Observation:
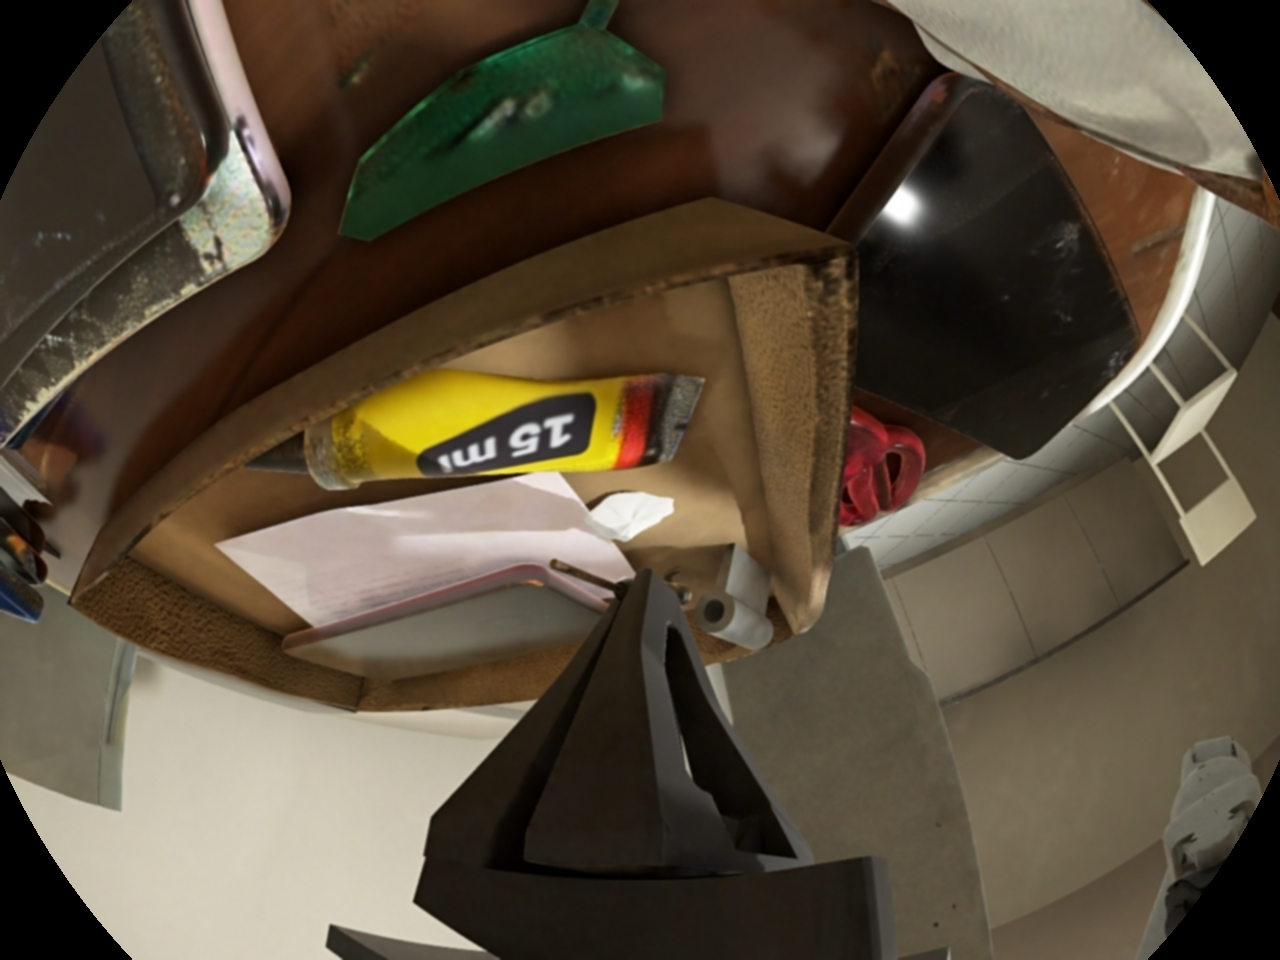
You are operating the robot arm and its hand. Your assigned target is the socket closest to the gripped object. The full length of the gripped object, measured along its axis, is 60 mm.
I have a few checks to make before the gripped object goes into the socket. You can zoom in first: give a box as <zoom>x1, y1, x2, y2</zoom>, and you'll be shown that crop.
<zoom>660, 560, 760, 660</zoom>
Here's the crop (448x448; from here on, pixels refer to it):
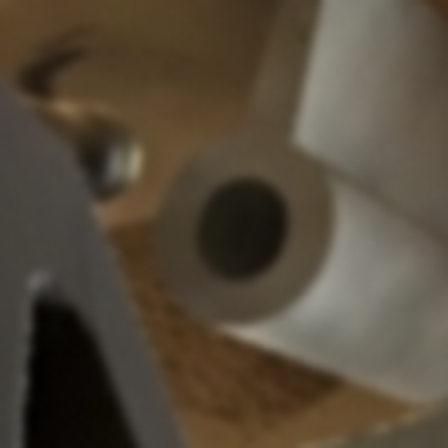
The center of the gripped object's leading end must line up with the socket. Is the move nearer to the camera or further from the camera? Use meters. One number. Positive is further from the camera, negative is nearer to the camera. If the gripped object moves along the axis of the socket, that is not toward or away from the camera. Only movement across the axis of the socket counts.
-0.002
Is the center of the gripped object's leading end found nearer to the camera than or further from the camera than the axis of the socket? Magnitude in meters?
0.002 m further
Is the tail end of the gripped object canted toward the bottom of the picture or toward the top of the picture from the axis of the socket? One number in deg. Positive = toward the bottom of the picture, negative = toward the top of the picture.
8
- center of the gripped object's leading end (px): (98, 156)
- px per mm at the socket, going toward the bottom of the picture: 13.7
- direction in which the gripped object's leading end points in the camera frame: [0.49, 0.27, 0.83]
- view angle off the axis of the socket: 27°
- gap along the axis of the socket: 0.019 m
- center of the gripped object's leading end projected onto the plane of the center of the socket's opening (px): (218, 218)
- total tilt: 11°
